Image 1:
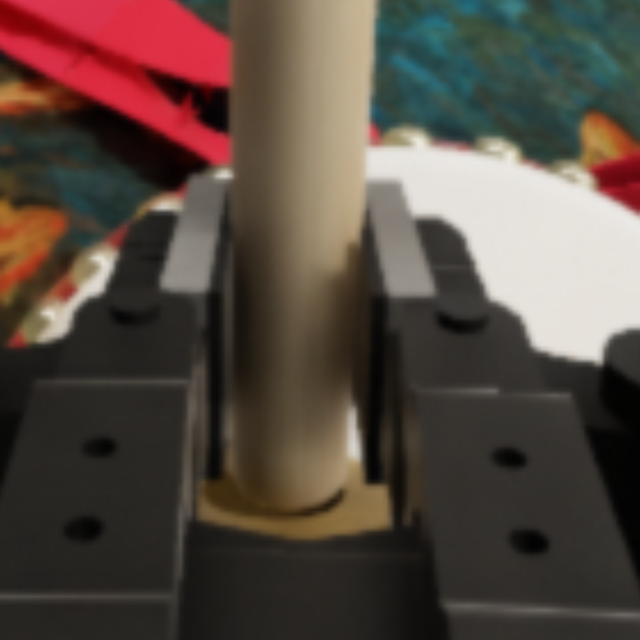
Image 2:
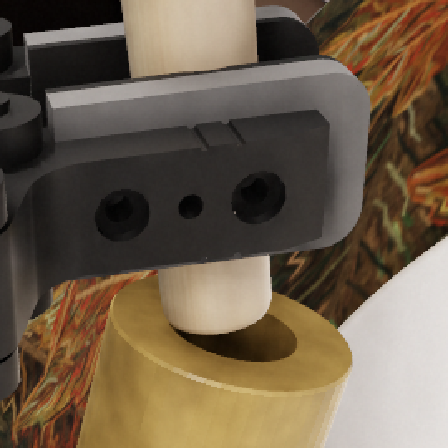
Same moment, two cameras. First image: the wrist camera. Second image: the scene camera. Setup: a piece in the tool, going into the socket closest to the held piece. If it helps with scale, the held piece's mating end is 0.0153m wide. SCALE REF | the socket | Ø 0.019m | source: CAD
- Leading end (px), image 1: (288, 474)
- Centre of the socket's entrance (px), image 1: (272, 490)
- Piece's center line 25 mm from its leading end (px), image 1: (293, 306)
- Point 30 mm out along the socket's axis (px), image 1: (276, 262)
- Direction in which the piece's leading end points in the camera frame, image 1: [-0.02, 0.94, 0.35]
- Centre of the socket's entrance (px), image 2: (232, 328)
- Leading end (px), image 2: (217, 310)
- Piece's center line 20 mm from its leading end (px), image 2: (204, 177)
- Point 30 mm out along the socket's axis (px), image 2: (293, 123)
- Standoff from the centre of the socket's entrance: 3.5 mm
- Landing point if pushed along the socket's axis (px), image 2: (210, 332)
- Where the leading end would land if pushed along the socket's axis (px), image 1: (288, 501)

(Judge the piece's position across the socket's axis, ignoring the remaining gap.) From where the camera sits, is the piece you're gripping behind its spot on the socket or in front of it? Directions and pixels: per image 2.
In front

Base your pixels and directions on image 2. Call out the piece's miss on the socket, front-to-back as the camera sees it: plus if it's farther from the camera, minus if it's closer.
-3.1 mm

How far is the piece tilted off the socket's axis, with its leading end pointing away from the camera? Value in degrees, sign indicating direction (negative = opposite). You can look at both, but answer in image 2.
8

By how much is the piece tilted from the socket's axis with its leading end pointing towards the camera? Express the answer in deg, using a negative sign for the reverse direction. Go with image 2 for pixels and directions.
-8

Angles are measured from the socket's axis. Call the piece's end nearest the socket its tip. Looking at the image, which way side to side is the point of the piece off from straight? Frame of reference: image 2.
Right

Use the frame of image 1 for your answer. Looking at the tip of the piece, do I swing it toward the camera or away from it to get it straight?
Toward

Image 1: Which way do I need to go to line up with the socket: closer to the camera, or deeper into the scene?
Deeper into the scene.

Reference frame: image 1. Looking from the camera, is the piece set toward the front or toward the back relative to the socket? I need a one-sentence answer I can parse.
It is set toward the front.
